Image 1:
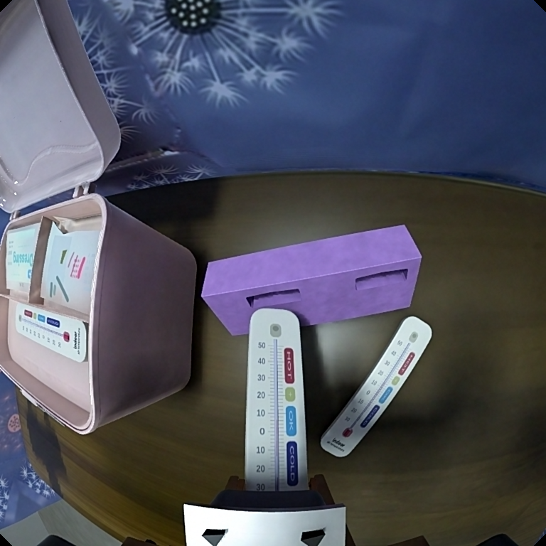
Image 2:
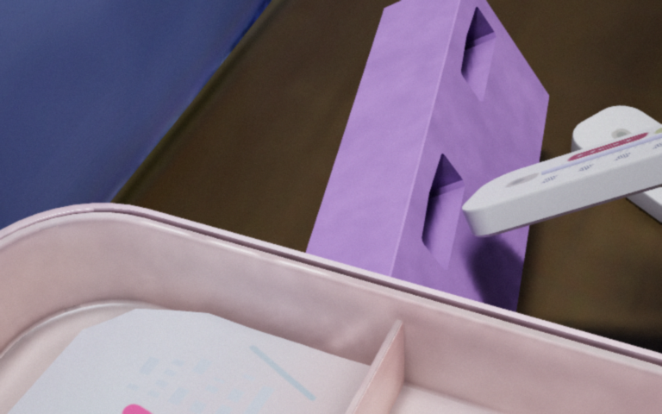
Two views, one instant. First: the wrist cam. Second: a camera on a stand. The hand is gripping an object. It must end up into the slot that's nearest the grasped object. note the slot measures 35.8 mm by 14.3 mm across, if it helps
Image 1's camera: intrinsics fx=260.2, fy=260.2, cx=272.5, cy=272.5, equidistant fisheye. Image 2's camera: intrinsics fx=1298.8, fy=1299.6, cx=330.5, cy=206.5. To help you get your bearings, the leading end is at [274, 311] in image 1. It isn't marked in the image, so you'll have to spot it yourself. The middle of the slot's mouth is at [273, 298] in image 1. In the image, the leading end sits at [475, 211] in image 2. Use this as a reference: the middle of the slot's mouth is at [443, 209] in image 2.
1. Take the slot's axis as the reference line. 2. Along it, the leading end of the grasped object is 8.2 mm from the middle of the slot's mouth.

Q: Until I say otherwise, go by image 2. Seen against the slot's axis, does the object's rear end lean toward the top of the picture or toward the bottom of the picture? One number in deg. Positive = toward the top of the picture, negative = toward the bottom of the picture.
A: -1

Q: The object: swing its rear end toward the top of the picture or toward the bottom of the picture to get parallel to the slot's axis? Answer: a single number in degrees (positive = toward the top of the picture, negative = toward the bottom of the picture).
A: 1

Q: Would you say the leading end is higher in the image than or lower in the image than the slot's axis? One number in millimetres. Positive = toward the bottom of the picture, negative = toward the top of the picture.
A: 3.2

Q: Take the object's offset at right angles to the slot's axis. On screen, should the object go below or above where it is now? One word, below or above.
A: above

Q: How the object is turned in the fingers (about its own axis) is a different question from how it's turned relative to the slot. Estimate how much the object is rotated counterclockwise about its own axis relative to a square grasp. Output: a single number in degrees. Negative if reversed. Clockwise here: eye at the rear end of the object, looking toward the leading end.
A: -11

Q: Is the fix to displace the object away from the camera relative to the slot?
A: No

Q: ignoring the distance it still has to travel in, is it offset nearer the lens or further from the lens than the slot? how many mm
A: further from the lens, 1.5 mm

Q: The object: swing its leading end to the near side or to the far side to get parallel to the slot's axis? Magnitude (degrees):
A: 1 deg to the far side

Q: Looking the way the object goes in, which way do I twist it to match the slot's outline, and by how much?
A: Counterclockwise, 24°

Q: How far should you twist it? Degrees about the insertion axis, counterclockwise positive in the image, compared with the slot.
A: +24
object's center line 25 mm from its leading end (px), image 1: [274, 346]
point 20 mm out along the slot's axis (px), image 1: [274, 324]
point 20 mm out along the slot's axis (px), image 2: [507, 187]
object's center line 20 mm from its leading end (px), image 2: [541, 190]
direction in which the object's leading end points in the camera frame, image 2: [-0.82, 0.27, 0.51]
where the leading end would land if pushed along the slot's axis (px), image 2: [449, 219]
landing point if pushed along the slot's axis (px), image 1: [274, 301]

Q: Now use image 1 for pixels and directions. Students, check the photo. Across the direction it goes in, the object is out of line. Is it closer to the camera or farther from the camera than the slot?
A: Farther
